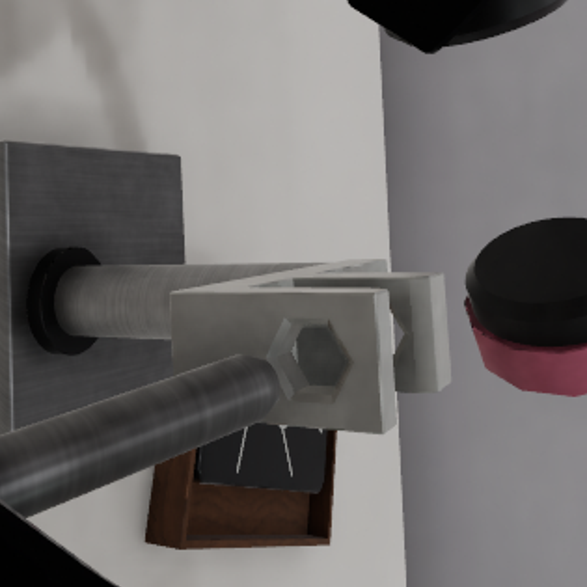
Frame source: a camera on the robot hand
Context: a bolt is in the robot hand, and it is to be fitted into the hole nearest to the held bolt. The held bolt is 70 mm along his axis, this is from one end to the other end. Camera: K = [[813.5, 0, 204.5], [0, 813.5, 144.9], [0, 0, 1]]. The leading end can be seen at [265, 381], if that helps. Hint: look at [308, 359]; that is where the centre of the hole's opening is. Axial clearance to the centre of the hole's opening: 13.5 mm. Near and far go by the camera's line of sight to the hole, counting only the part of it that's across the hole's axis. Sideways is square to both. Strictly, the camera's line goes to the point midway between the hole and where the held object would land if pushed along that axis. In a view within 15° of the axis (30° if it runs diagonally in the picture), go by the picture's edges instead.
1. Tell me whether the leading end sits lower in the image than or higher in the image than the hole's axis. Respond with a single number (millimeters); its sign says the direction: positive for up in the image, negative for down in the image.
-0.4

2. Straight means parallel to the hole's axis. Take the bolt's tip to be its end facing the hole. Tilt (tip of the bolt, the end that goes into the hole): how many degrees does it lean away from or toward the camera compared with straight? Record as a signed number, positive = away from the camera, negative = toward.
-23°

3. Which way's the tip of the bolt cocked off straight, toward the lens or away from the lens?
Toward
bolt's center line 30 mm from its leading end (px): [38, 466]
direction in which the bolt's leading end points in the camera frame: [0.79, -0.10, 0.61]
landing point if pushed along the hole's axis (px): [309, 362]
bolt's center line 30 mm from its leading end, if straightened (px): [115, 446]
